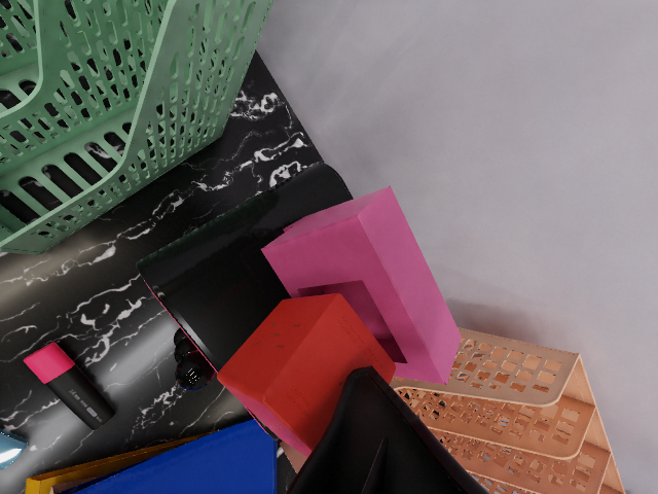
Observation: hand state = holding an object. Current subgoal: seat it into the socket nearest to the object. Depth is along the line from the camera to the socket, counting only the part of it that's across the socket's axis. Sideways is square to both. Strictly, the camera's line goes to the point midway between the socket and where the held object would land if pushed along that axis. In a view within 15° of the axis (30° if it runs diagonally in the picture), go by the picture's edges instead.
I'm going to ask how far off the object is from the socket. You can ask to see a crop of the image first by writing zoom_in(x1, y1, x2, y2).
zoom_in(160, 200, 440, 480)
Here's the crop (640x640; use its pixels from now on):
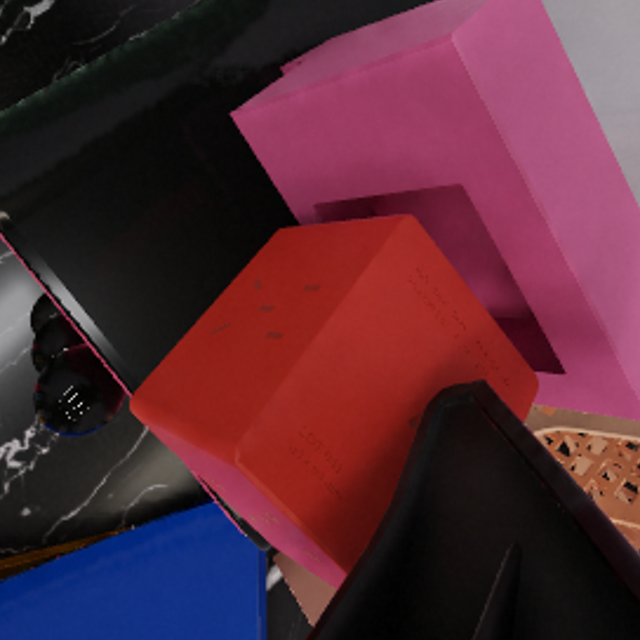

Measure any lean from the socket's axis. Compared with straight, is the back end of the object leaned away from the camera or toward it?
Away from the camera

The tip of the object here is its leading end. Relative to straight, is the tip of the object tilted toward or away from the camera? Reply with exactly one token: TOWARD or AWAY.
TOWARD

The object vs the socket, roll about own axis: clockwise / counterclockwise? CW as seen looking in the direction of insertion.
Counterclockwise

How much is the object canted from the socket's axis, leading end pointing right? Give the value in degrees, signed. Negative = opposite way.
-3.2

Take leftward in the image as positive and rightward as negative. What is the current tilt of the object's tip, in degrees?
3.2°

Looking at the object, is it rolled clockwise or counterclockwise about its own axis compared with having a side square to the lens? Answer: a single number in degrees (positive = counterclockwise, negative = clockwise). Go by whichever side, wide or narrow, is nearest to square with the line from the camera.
-33.0

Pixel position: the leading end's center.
(402, 296)

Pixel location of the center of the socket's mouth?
(430, 283)

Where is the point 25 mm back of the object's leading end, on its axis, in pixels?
(351, 374)

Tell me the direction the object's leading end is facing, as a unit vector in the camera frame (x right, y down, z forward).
[0.53, -0.60, 0.60]

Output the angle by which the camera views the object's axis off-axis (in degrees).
65.5

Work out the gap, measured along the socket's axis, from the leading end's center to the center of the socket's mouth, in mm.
9

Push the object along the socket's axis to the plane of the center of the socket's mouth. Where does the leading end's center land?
(419, 274)
